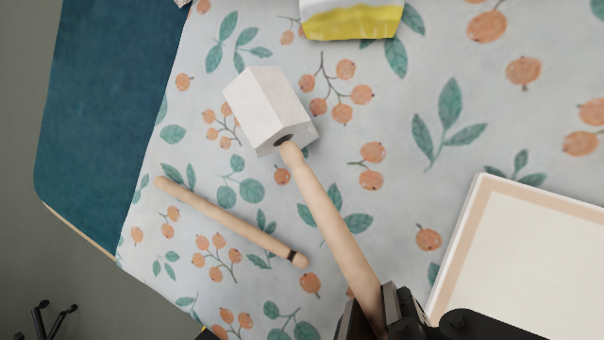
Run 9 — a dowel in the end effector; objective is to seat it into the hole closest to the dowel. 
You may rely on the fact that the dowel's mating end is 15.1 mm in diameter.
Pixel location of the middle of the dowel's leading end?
[285, 142]

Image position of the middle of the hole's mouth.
[283, 140]

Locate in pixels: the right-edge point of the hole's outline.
[293, 134]

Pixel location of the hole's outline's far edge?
[284, 143]

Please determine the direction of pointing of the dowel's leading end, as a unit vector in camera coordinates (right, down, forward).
[-0.46, -0.81, 0.37]

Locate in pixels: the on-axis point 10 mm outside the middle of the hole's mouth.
[289, 150]

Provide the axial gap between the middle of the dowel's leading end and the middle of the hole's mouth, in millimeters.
5 mm

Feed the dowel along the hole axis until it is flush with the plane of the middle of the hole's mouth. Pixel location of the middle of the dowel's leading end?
[282, 137]

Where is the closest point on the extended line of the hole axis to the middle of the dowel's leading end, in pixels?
[286, 145]

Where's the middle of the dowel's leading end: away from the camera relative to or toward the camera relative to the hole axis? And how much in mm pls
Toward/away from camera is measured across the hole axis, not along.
Hard to tell from this view: probably between 16 mm toward and 3 mm toward. A closer look or another angle would help.

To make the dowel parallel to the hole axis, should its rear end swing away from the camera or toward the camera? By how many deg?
away, 15°

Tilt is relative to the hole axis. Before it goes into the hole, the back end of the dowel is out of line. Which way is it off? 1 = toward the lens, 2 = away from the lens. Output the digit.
1
